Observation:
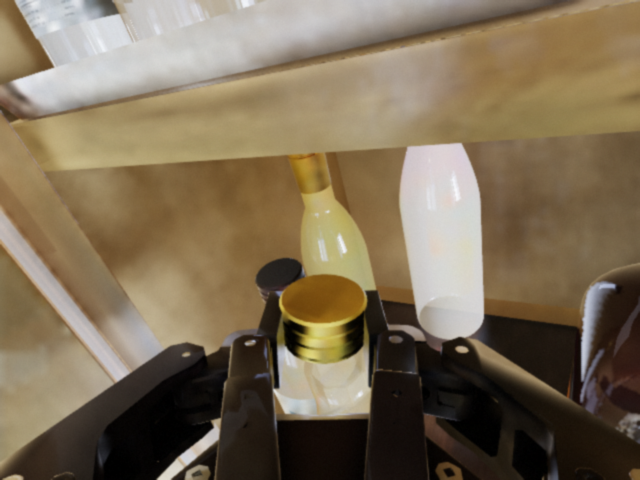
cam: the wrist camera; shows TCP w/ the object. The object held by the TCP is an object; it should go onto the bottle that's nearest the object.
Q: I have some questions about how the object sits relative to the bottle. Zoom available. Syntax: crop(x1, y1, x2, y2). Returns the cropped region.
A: crop(160, 230, 410, 480)
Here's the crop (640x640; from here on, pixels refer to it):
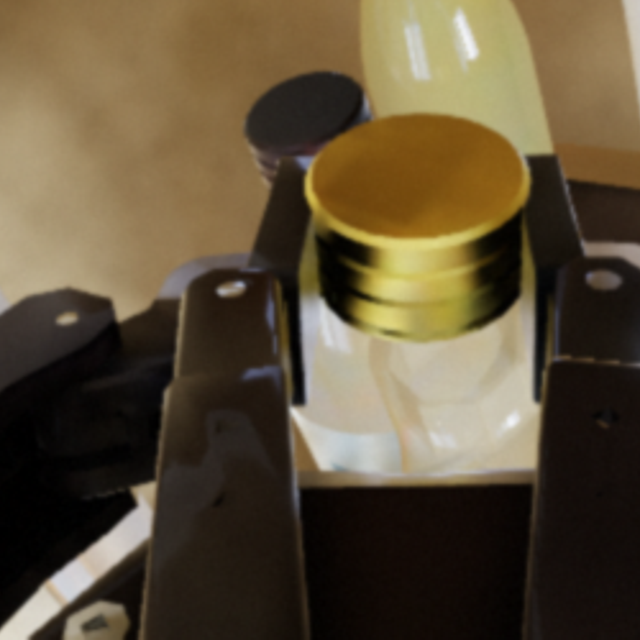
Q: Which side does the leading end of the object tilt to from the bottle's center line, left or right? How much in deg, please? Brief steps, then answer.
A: Leading end at (421, 264)
10 mm back along its center line: (419, 214)
If it were straight, that would be at (405, 220)
The difference has a component of 14.3 px right
At about 6.41 px/mm, that's 14.3 / 6.41 = 2.2 mm
Its rear end leans asin(2.2 / 10) = 13° that way, so its leading end points left
So: 13° left
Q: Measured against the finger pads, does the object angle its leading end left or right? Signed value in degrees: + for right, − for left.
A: 1
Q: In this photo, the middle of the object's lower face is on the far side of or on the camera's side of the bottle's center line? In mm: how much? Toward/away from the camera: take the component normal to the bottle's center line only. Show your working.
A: Leading end at (421, 264), bottle at (451, 337)
Gap along the axis ≈ 29.7 mm
Pushed straight on, it lands at (461, 380)
Its miss has a component of 43.0 px towards the camera
Scale that way ≈ 4.46 px/mm
Offset = 43.0 / 4.46 = 9.6 mm
So: 9.6 mm to the camera's side
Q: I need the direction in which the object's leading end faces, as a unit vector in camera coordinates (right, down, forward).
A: [0.04, 0.89, 0.46]
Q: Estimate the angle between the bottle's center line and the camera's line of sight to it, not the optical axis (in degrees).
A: 41
